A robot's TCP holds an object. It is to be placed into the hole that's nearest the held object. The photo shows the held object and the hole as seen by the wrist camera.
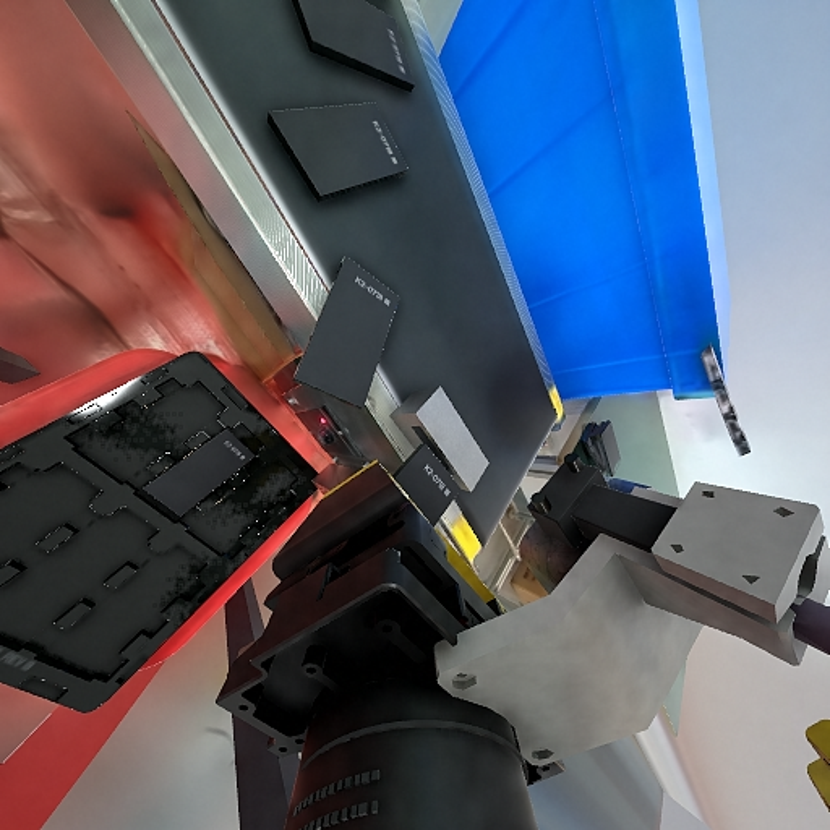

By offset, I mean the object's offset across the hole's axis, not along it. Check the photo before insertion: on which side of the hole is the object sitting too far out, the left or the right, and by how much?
The right, 10.5 mm
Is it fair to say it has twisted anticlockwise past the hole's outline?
Yes
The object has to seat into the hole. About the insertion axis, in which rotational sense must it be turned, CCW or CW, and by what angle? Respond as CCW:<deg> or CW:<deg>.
CW:6
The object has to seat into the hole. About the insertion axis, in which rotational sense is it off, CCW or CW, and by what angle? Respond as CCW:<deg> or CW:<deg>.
CCW:6
